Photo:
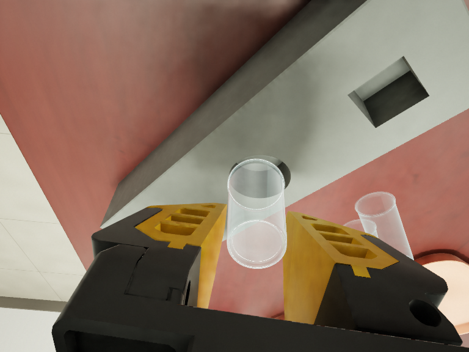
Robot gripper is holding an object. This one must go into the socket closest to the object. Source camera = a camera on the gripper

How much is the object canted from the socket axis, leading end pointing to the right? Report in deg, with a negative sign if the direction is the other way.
-0.5
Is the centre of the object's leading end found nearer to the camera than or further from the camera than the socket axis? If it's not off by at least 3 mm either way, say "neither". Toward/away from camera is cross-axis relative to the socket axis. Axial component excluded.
neither
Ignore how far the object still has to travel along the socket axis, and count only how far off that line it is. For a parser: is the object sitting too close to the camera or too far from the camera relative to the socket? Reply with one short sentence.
It is too close to the camera.
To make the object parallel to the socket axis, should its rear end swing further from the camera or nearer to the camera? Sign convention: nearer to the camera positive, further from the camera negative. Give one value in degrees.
-22.3
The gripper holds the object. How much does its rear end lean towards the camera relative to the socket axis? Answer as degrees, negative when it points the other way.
22.3
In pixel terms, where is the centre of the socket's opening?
(259, 178)
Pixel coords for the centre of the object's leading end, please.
(255, 185)
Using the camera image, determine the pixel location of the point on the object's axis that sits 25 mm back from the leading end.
(256, 207)
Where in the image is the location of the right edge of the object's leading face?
(284, 184)
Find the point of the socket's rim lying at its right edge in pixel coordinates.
(290, 177)
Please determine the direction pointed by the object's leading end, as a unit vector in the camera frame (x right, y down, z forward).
[0.06, -0.39, 0.92]
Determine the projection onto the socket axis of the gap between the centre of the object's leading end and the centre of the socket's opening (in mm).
6.9
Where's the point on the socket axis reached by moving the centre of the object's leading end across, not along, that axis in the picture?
(259, 187)
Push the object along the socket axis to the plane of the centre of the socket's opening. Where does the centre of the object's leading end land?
(255, 176)
